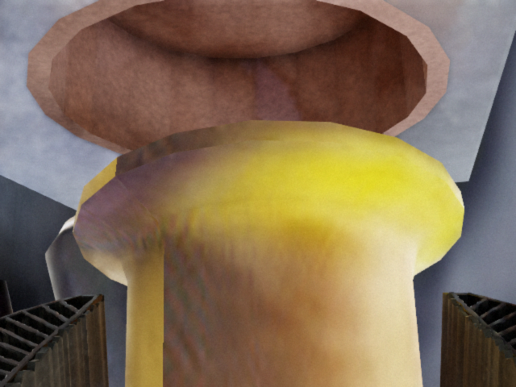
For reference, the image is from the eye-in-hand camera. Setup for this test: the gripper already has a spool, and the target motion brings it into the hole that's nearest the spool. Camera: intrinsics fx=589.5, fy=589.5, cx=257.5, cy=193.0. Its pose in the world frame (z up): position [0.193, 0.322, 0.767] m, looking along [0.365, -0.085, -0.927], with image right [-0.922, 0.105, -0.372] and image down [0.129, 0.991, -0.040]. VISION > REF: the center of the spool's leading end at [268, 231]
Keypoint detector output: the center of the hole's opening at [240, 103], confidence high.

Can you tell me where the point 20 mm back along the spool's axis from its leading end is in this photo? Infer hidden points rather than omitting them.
[271, 317]
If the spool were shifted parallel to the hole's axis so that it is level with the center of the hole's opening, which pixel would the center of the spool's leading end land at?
[265, 111]
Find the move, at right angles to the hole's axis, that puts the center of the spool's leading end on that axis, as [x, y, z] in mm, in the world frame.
[3.6, -1.4, 6.3]
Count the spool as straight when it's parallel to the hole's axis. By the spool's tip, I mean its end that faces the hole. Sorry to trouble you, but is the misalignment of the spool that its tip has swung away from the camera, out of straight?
Yes
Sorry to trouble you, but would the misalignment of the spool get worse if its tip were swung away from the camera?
Yes
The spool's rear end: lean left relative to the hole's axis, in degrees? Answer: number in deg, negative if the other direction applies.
0
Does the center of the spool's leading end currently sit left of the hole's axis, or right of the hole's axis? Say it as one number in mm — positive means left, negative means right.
-5.8
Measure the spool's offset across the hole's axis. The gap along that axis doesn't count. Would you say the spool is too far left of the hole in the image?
No
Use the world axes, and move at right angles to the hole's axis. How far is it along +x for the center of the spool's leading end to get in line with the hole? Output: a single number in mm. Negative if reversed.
3.6
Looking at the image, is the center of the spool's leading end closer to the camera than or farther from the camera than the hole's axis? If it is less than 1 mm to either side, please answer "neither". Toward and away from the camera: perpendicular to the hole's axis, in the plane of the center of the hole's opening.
farther
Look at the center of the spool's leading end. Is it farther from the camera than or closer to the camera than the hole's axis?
farther
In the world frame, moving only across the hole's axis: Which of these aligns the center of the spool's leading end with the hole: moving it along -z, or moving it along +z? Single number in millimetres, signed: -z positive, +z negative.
-6.3
